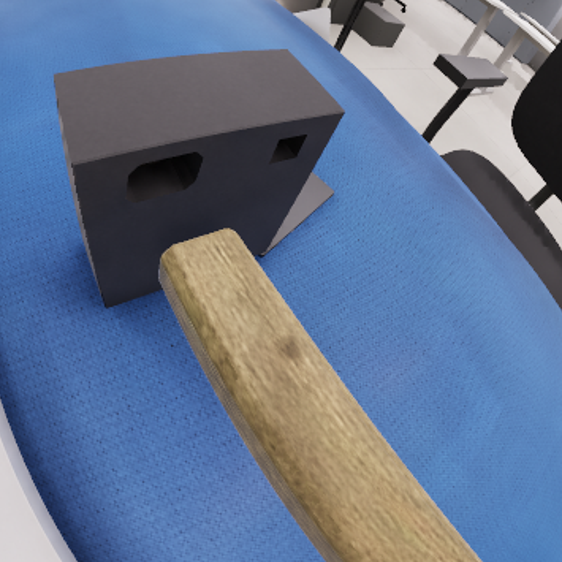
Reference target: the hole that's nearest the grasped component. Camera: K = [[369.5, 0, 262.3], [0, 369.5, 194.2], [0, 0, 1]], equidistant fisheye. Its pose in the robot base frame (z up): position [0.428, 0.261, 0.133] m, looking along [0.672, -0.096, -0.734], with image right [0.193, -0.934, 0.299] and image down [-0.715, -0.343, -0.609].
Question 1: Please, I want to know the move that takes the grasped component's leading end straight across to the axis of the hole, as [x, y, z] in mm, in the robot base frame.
[0.6, -0.6, 0.2]

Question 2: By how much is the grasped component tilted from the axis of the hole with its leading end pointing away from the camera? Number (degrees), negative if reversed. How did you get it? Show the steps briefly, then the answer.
Leading end at (195, 252)
50 mm back along its center line: (339, 478)
If it were straight, that would be at (322, 477)
The difference has a component of 10.9 px nearer to the camera
At about 1.62 px/mm, that's 10.9 / 1.62 = 6.7 mm
Its rear end leans asin(6.7 / 50) = 8° that way, so its leading end points further from the camera
Answer: 8

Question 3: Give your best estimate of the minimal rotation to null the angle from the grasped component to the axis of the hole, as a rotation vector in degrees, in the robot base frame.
[5, -6, 0]

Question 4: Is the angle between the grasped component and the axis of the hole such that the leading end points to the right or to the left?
Left

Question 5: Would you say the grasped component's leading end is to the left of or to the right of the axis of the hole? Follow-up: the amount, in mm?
0.8 mm left

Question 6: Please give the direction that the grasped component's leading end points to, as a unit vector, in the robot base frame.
[0.74, 0.66, -0.14]

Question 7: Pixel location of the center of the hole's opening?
(164, 178)

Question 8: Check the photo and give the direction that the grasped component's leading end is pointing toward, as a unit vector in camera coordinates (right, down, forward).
[-0.51, -0.67, 0.54]

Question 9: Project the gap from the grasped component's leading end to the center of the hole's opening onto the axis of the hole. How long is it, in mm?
19.9 mm

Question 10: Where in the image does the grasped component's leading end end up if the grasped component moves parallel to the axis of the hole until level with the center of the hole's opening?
(160, 179)
